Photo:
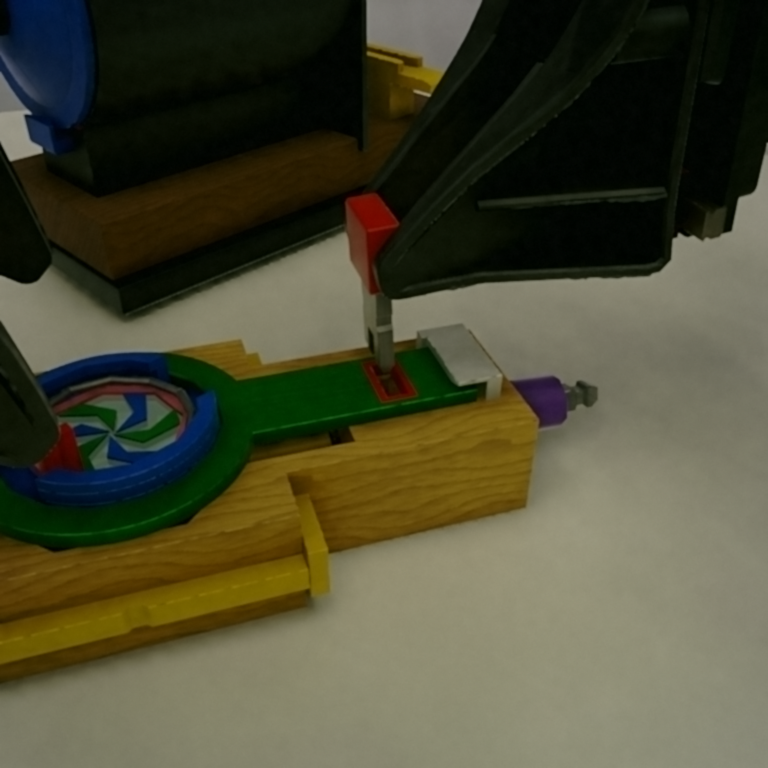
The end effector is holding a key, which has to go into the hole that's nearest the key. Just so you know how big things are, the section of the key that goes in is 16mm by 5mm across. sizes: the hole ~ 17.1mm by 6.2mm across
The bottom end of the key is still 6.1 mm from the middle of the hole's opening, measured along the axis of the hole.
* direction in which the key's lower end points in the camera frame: [0.04, 0.79, 0.61]
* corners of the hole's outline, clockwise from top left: (370, 365), (389, 362), (407, 392), (387, 396)
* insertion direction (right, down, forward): [0.00, 0.81, 0.58]

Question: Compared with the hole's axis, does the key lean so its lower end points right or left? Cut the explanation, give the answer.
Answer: right

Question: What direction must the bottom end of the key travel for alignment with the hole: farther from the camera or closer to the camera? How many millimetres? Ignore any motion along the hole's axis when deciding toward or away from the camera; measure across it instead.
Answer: closer, 1 mm

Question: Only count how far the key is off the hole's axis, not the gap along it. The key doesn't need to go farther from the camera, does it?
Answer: No, it doesn't.
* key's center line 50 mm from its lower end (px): (372, 217)
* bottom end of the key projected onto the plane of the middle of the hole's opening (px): (380, 377)

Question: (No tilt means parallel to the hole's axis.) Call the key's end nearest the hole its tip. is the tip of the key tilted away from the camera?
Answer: yes
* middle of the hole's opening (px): (388, 378)
